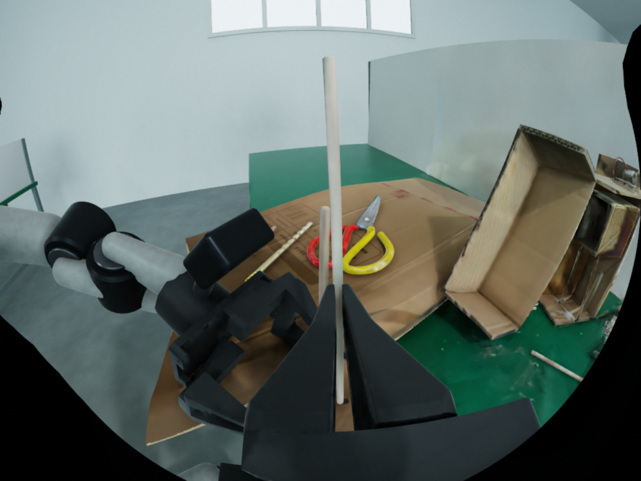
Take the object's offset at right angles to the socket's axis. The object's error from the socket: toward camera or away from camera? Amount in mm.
Toward camera, 2.1 mm.

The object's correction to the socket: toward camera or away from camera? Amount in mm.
Away from camera, 2.1 mm.

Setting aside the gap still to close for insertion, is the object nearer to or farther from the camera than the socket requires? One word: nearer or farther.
nearer

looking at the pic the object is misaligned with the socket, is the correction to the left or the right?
to the right
